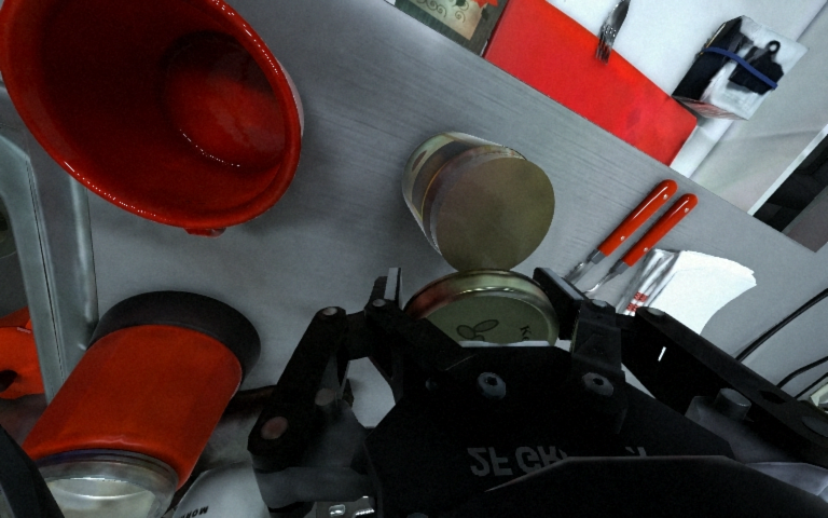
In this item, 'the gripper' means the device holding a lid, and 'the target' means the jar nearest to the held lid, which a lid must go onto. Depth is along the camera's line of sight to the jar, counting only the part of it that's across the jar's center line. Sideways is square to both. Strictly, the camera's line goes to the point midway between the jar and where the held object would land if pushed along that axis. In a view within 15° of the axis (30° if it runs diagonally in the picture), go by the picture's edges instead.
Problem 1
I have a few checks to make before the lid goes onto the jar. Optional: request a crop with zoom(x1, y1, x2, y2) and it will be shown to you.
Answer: zoom(290, 100, 700, 510)
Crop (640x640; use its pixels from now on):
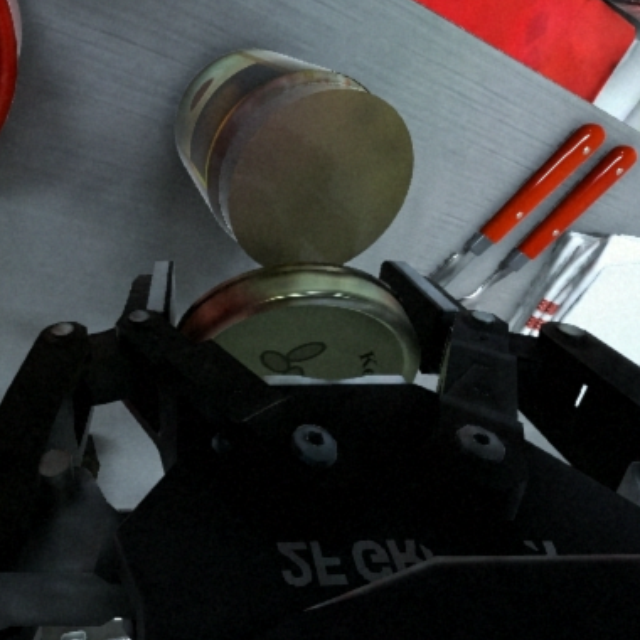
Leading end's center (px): (288, 352)
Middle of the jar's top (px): (323, 191)
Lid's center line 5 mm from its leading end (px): (291, 364)
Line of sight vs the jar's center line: 36.5°
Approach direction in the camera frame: [-0.22, -0.49, 0.84]
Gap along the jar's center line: 3.10 cm
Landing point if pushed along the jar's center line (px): (255, 295)
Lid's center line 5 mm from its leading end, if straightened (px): (294, 363)
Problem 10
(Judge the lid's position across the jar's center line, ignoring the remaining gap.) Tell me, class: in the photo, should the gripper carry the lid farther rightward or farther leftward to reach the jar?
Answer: It should carry it farther rightward.
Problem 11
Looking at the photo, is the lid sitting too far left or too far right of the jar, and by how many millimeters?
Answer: Too far left, 41.5 mm
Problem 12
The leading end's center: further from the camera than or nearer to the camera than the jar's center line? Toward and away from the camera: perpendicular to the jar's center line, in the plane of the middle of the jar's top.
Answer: Further
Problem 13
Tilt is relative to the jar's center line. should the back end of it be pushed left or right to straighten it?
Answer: right
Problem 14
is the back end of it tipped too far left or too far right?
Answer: left
